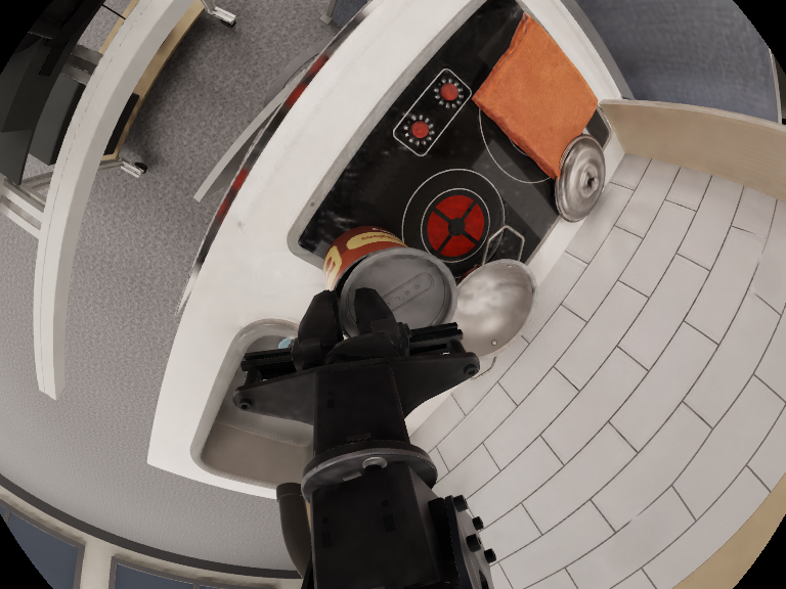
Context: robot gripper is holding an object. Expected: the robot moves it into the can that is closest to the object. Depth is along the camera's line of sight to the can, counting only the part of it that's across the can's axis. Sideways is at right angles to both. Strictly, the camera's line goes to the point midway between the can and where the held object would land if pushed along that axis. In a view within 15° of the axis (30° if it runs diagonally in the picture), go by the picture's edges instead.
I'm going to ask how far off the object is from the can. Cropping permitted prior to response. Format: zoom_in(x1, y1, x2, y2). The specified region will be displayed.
zoom_in(300, 190, 500, 390)
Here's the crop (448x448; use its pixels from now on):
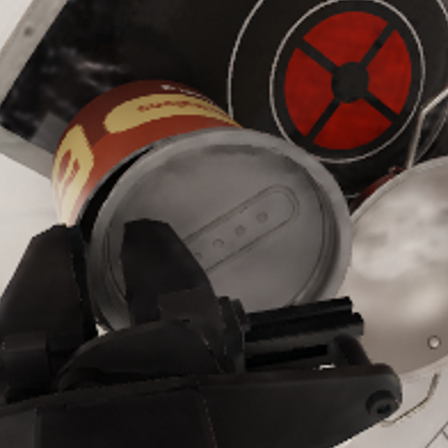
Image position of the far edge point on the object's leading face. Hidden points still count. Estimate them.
(266, 324)
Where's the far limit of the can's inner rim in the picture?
(241, 327)
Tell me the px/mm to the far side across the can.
3.2
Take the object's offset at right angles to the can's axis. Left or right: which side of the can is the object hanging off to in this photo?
right
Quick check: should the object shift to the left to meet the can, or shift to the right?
It should shift to the left.
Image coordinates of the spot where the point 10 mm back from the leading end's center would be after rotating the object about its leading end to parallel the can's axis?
(229, 260)
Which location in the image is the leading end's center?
(217, 241)
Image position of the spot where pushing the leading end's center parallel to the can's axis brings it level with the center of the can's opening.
(211, 231)
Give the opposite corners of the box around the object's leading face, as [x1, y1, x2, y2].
[96, 125, 331, 339]
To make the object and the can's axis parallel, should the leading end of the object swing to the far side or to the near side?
Near side
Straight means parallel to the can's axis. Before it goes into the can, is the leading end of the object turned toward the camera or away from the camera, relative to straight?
away
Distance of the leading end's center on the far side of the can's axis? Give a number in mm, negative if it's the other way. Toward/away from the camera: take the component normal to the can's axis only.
-1.7
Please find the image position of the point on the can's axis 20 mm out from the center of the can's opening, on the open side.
(215, 289)
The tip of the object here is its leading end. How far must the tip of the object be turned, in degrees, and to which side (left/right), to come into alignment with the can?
6 degrees, left
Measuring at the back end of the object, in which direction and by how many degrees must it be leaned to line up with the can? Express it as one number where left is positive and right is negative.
-6°
